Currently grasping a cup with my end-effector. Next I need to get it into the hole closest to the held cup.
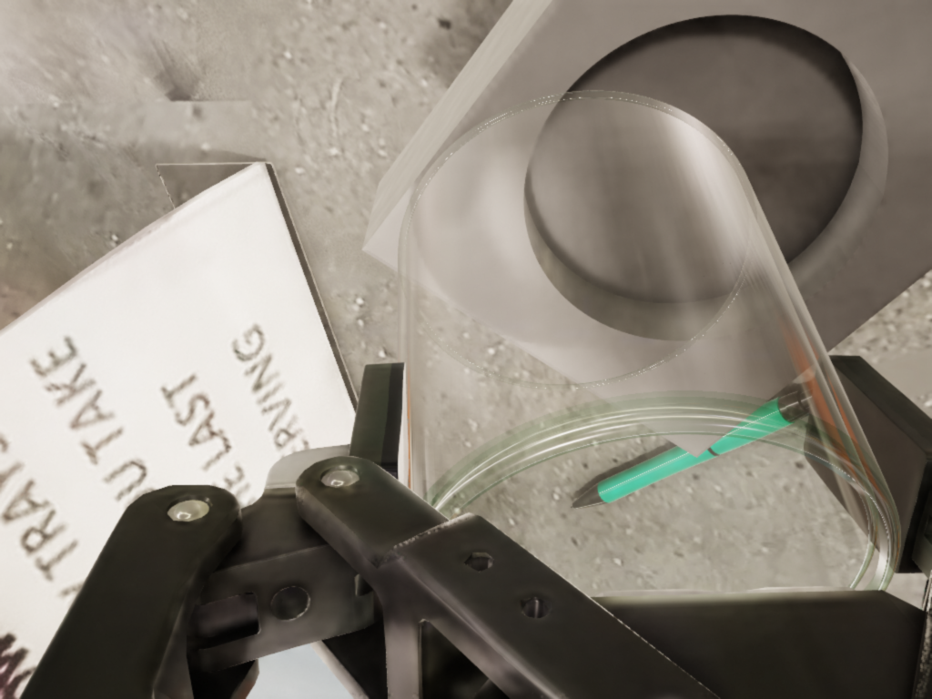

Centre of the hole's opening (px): (701, 197)
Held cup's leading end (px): (575, 256)
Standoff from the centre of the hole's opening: 17.2 mm

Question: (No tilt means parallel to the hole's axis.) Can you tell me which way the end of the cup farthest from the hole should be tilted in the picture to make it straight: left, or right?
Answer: Left

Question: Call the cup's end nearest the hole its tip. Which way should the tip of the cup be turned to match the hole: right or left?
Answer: Right
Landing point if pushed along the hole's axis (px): (571, 220)
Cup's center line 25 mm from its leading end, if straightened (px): (583, 318)
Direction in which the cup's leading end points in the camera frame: [-0.03, -0.65, 0.76]

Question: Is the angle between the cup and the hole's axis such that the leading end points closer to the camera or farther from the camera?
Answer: Closer

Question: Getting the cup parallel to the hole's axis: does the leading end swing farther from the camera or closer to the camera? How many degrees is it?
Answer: 5° farther
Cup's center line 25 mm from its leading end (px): (590, 325)
